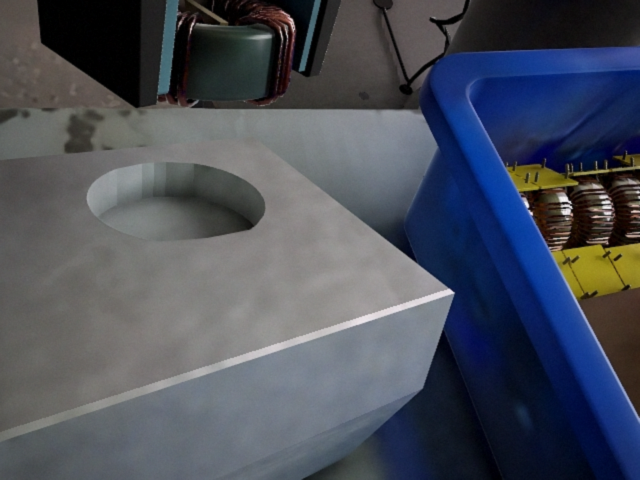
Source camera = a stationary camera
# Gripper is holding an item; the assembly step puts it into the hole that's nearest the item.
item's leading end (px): [200, 86]
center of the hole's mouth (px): [179, 197]
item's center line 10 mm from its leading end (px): [203, 37]
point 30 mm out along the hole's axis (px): [185, 74]
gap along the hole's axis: 29 mm
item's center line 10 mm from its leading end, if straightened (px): [203, 37]
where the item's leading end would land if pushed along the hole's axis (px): [193, 207]

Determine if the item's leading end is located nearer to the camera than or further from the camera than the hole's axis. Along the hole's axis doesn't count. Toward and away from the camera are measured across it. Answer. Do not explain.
nearer

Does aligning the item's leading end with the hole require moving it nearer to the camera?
no

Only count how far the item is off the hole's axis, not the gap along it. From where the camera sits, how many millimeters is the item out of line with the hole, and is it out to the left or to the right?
3 mm, to the right

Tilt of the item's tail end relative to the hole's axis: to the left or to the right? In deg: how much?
1° left
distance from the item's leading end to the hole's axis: 5 mm
